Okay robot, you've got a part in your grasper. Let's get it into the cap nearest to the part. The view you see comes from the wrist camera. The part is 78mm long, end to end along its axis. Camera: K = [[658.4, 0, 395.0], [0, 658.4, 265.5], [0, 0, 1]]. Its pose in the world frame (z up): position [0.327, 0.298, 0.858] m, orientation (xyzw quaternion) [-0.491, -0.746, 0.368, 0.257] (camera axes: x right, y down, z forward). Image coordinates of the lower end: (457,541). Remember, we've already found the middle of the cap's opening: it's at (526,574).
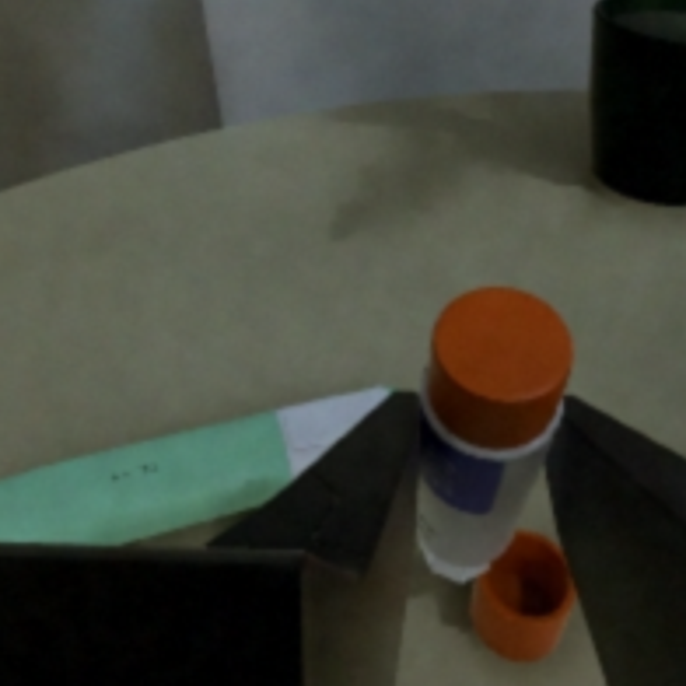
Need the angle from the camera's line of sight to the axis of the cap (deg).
30.4
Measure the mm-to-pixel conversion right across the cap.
4.8
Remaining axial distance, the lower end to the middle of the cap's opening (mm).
6 mm
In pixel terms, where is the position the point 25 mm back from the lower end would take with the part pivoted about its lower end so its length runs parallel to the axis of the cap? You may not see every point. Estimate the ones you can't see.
(468,470)
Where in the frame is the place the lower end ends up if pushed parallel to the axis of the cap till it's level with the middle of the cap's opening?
(455,556)
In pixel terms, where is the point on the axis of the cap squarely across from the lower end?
(530,559)
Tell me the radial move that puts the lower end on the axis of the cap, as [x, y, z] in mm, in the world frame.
[-2.2, 15.7, 0.0]
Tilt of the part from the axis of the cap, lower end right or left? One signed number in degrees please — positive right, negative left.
-2.7
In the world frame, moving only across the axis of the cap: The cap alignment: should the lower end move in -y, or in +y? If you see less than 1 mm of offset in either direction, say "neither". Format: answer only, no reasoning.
+y
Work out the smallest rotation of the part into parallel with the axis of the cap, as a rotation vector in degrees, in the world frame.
[4, -12, 0]
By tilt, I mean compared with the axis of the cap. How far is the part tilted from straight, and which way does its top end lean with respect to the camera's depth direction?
12.6 degrees, top end toward the camera
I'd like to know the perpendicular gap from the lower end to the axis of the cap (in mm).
16
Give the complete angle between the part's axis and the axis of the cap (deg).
12.9
